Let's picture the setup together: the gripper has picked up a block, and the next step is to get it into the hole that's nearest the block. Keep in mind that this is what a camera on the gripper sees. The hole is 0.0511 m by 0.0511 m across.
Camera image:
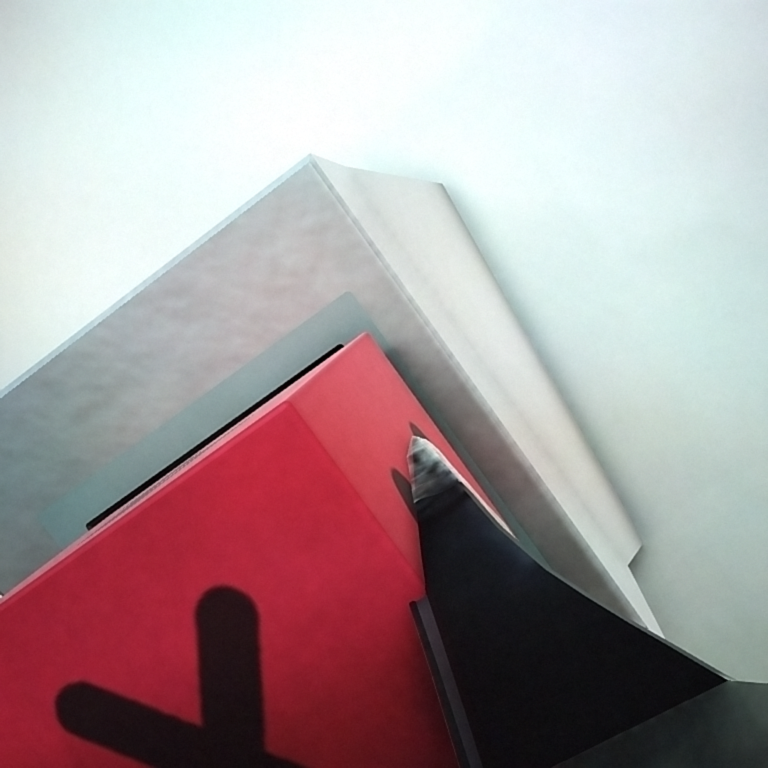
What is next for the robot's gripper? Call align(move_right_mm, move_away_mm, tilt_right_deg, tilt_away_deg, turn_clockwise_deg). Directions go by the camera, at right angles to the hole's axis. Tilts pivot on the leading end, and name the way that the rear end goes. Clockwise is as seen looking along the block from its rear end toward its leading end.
align(-3.4, 4.6, 3, 1, 0)
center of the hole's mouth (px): (307, 565)
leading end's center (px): (331, 560)
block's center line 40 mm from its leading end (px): (263, 709)
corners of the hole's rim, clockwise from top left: (84, 525), (341, 342), (534, 606), (277, 763)
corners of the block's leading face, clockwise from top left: (107, 516), (367, 329), (567, 606), (300, 767)
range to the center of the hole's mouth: 13.6 cm
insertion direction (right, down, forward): [0.07, -0.21, 0.98]
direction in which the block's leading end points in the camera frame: [0.12, -0.18, 0.98]
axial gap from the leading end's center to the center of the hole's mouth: 5.3 mm
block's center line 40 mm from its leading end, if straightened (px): (282, 721)
